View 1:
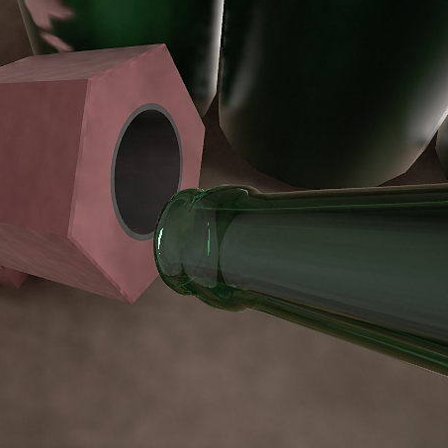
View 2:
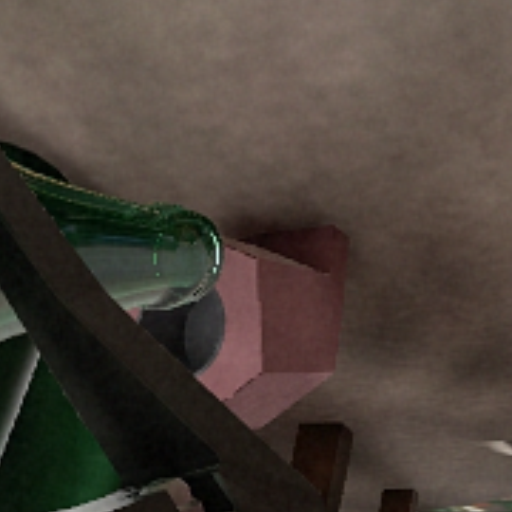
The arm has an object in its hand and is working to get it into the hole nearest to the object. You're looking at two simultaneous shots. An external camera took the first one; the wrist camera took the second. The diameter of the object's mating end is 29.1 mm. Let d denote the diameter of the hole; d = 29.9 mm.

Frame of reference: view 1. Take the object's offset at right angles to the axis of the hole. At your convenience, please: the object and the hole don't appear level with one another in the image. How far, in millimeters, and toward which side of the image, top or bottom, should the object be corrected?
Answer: Toward the top, 15.3 mm
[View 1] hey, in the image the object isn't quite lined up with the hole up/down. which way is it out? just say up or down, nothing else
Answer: down
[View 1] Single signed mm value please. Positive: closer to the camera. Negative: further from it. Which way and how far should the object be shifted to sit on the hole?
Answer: 14.0
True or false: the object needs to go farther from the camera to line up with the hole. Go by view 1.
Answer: False
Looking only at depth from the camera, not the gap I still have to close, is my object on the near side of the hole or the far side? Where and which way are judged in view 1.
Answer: It's on the far side.
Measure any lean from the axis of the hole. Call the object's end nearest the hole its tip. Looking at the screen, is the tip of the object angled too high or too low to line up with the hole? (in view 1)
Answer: Too low
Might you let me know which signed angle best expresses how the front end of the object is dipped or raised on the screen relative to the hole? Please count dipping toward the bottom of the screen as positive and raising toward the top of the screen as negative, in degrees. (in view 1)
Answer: +2°
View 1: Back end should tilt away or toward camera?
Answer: away
